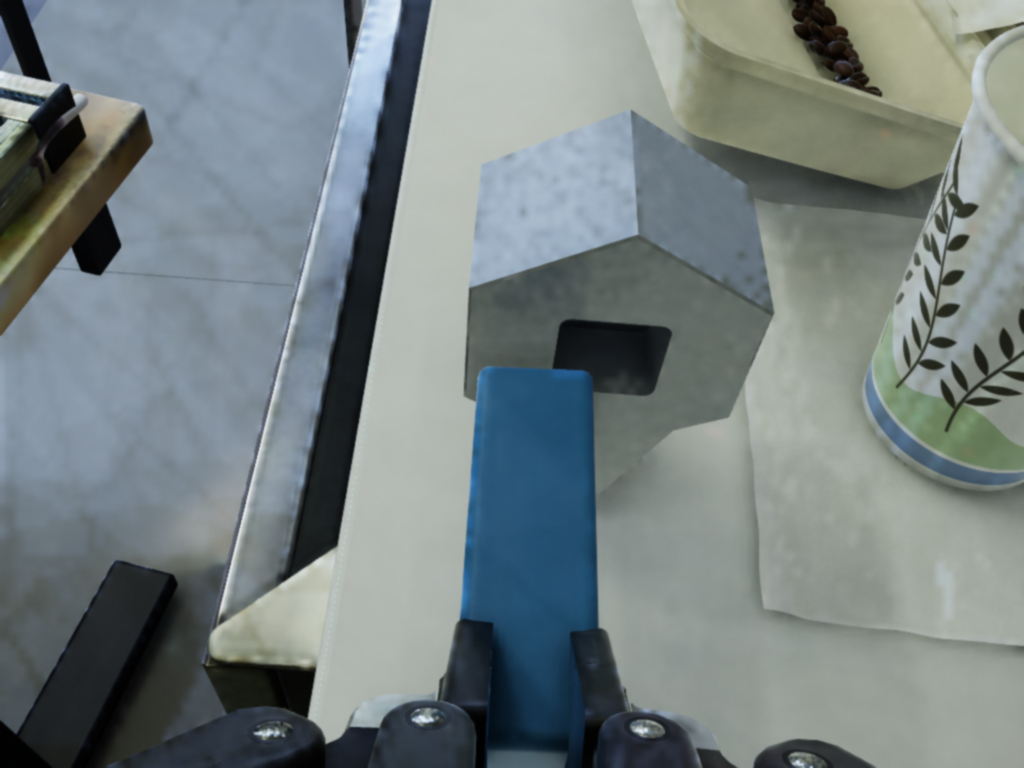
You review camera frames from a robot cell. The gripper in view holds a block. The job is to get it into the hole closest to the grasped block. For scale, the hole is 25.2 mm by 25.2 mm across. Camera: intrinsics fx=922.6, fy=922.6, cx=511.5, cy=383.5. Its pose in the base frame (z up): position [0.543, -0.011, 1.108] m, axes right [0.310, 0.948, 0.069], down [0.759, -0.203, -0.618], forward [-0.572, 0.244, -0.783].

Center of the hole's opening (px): x=608, y=359
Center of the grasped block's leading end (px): x=533, y=398
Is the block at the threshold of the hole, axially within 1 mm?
No
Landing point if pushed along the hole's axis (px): x=535, y=344
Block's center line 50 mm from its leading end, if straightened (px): x=526, y=613
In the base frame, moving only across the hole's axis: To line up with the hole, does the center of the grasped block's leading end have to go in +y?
Yes
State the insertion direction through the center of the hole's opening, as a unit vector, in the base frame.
[-0.94, 0.35, 0.00]
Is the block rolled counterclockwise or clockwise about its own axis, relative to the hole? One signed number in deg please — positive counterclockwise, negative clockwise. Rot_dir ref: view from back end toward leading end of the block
+3
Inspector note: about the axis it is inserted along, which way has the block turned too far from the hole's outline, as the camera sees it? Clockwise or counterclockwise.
counterclockwise
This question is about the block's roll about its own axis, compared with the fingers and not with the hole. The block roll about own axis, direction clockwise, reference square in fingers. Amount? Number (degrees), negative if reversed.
-1
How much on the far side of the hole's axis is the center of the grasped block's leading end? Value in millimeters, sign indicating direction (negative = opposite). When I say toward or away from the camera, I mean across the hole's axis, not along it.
-5.1
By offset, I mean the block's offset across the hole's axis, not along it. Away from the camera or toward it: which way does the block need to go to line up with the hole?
away
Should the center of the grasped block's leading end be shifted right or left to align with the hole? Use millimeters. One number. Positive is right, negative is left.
+16.8
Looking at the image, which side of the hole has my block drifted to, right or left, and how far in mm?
Left, 16.8 mm
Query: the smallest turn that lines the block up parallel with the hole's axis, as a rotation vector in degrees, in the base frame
[0, 0, 0]
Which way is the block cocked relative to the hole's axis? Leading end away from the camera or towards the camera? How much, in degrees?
0°
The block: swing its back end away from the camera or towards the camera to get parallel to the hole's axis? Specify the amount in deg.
0°
